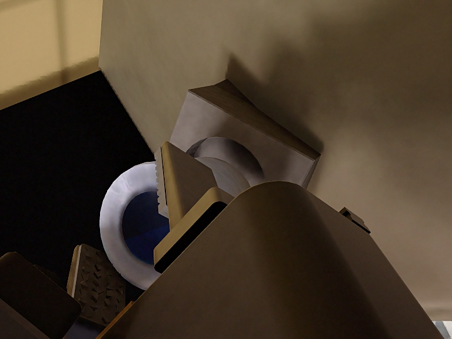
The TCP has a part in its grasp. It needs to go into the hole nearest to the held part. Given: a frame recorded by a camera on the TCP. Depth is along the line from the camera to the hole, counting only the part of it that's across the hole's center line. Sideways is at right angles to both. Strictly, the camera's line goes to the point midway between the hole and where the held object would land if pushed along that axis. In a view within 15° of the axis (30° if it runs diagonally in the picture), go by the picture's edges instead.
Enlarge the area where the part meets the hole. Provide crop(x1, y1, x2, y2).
crop(90, 80, 310, 300)
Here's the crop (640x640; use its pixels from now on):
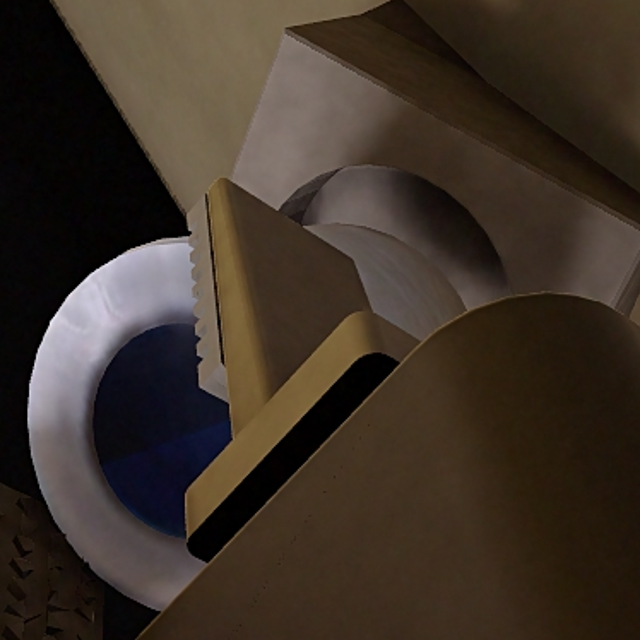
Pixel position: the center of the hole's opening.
(378, 306)
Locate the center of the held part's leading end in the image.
(337, 378)
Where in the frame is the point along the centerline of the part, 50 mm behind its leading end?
(196, 427)
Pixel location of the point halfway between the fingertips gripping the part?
(149, 381)
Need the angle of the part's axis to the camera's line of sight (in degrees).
25.5°
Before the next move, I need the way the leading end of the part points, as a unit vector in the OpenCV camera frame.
[0.37, -0.06, 0.93]
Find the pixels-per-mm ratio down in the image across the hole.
5.1
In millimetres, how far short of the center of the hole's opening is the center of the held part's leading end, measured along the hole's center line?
26 mm
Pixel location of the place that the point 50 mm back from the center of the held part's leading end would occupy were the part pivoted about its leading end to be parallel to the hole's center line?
(179, 488)
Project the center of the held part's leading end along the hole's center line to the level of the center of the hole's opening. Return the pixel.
(398, 336)
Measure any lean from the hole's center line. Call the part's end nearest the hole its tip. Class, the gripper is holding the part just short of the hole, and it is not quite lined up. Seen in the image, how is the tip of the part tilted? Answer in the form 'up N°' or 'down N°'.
down 6.9°
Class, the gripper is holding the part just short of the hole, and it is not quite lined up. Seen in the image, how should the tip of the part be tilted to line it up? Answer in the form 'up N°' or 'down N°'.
up 6.9°
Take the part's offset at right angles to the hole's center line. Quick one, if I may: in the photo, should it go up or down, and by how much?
Up, 7 mm
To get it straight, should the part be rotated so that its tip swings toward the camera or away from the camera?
Toward the camera
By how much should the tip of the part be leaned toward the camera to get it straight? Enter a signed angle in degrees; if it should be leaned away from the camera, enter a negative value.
9.4°
